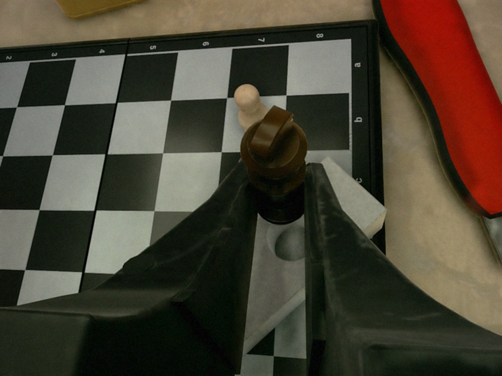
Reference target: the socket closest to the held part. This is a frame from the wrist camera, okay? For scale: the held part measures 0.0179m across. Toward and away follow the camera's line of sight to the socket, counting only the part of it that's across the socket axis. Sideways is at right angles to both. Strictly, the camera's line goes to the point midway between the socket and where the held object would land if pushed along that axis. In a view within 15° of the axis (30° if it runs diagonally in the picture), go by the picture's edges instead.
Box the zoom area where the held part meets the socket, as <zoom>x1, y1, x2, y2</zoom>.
<zoom>180, 70, 390, 280</zoom>
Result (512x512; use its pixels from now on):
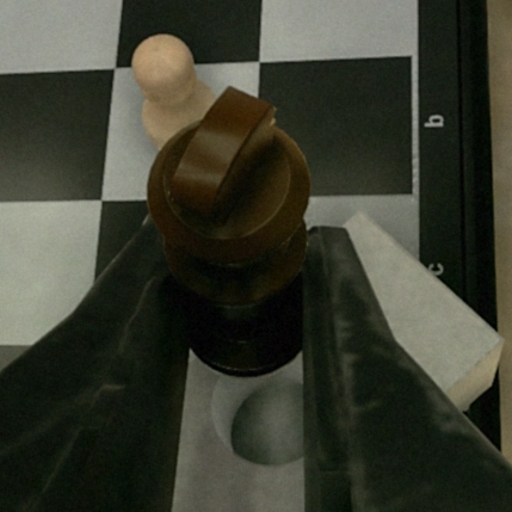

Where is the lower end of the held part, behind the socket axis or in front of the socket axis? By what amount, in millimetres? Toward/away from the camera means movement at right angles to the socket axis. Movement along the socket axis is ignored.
5.0 mm behind

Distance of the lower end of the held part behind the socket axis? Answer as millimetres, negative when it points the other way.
5.0

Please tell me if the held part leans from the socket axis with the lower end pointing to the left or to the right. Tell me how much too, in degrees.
5° left

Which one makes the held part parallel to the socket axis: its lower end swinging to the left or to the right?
Right
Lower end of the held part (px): (247, 322)
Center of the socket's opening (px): (271, 405)
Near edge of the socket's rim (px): (295, 461)
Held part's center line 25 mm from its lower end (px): (237, 255)
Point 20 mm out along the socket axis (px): (256, 371)
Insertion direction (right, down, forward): [0.19, 0.34, 0.92]
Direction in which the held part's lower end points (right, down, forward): [0.11, 0.35, 0.93]
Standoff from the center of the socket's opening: 26.9 mm
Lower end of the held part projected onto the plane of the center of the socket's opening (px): (268, 374)
